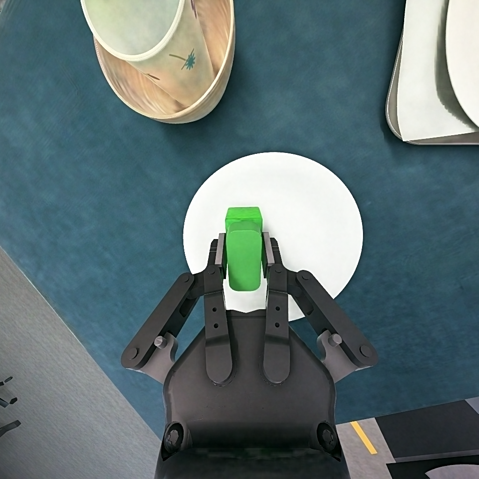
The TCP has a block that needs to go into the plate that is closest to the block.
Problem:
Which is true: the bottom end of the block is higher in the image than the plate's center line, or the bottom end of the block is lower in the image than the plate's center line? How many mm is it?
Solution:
higher, 18 mm

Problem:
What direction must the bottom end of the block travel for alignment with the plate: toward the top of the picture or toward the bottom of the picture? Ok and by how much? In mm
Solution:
down, 18 mm

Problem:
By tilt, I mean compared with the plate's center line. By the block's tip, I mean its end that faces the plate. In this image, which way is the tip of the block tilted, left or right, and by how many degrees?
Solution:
Left, 9 degrees

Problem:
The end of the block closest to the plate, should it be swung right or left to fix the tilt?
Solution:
It should be swung right.

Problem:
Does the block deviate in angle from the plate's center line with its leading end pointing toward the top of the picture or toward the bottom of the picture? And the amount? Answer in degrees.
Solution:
up, 13 deg

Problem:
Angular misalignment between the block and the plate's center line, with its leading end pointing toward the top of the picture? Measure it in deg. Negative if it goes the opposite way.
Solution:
13

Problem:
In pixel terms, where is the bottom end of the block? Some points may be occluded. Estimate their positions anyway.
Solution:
(243, 234)

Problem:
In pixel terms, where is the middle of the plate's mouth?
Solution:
(264, 248)

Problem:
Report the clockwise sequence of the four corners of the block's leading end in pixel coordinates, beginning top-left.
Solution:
(227, 207), (259, 206), (257, 258), (230, 259)

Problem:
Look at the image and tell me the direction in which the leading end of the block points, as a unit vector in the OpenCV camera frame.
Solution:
[0.02, -0.44, 0.90]

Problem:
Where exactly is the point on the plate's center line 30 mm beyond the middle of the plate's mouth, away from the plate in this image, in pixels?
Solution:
(263, 256)

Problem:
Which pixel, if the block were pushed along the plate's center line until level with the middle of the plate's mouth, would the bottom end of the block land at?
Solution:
(245, 232)
